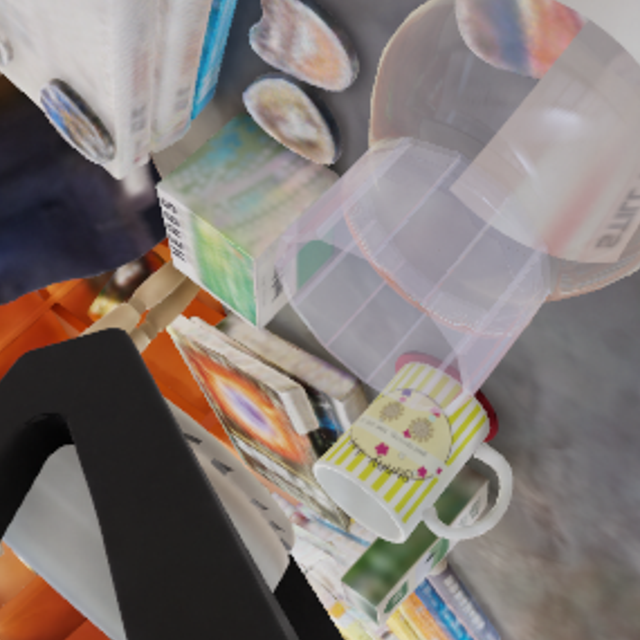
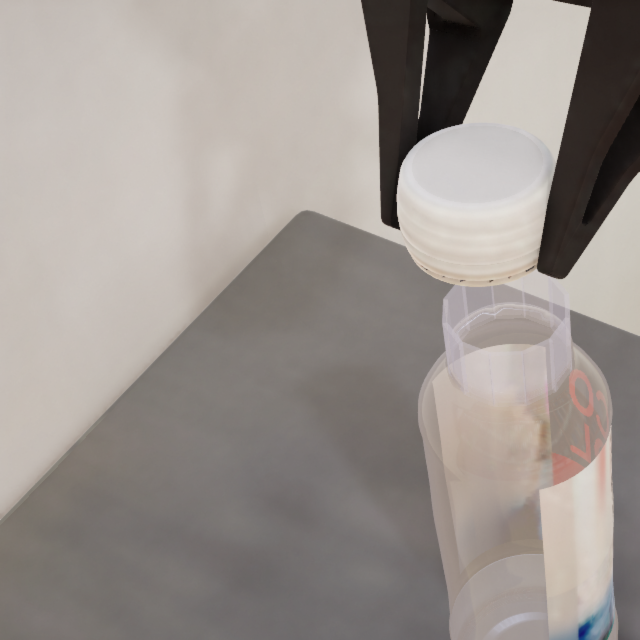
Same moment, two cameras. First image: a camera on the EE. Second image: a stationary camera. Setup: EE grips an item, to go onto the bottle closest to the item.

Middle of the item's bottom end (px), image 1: (184, 457)
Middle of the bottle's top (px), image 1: (368, 327)
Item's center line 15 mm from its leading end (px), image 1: (108, 539)
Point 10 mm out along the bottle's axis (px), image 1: (323, 377)
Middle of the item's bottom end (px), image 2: (481, 239)
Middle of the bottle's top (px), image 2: (505, 308)
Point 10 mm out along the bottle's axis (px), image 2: (503, 283)
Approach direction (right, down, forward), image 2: [0.15, 0.68, 0.71]
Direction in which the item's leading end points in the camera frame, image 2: [0.11, 0.74, 0.66]
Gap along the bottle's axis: 31.1 mm
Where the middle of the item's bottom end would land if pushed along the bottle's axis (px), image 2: (489, 321)
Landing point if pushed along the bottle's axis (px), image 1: (333, 304)
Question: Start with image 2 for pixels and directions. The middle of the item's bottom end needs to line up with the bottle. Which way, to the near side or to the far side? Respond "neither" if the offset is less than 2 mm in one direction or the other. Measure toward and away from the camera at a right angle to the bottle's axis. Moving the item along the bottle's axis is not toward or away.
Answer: Far side
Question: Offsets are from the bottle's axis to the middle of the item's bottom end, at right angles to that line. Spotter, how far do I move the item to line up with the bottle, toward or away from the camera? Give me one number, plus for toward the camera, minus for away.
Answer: -4.3 mm
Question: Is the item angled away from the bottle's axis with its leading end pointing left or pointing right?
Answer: Left
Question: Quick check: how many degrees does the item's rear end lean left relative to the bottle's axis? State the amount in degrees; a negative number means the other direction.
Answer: -2
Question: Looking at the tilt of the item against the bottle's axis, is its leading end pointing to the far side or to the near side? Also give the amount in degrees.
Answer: 4° to the near side
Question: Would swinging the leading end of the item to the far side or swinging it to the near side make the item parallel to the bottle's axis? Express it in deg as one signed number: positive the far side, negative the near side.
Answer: 4
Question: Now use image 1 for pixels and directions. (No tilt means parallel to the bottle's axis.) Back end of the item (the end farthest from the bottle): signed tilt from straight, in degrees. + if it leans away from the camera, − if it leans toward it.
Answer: -4°
